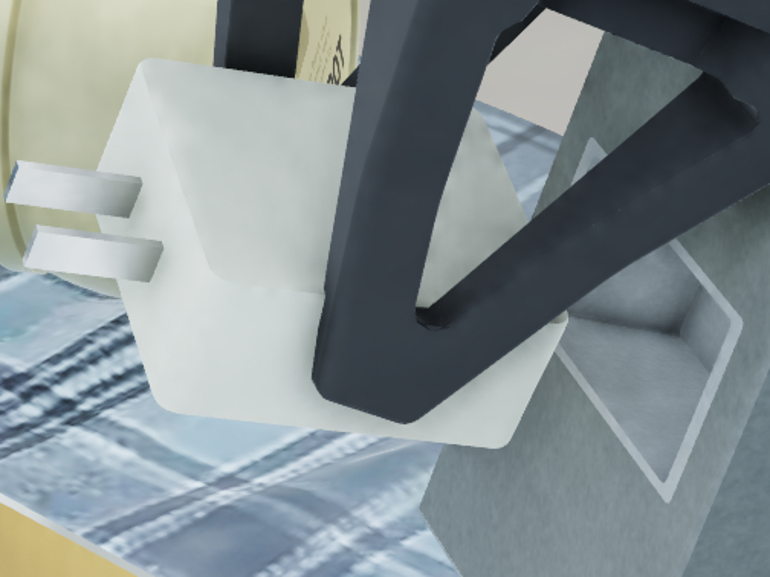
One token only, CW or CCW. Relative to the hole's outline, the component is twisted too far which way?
CW

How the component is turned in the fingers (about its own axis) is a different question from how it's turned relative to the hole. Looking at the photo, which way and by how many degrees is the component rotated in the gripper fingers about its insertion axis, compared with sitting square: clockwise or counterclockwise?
clockwise, 11°

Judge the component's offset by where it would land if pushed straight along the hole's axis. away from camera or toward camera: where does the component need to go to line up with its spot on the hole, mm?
toward camera, 13 mm

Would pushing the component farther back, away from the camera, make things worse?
Yes

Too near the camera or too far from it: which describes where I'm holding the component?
Too far from it.

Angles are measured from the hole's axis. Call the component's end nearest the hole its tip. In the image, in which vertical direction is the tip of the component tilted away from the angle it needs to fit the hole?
Up

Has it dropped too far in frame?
No

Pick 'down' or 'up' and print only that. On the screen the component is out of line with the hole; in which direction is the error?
up
